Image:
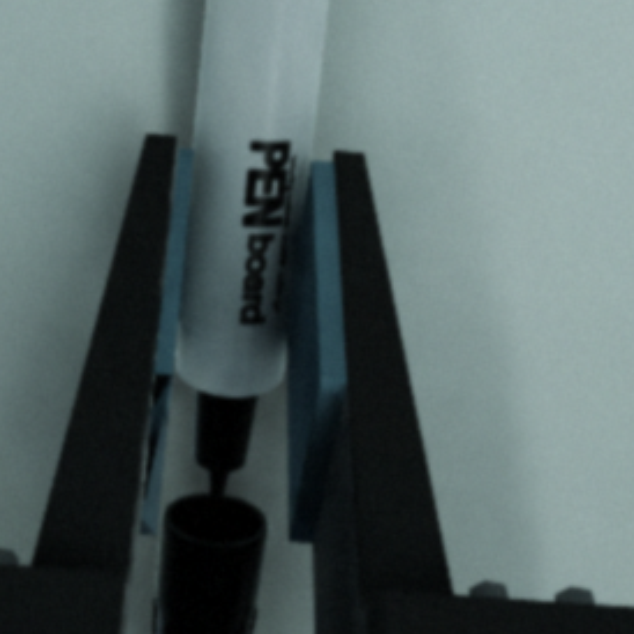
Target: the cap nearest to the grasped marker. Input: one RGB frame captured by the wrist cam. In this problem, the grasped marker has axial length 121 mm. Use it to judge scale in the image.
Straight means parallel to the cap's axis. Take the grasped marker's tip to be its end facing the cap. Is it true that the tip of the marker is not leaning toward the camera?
Yes
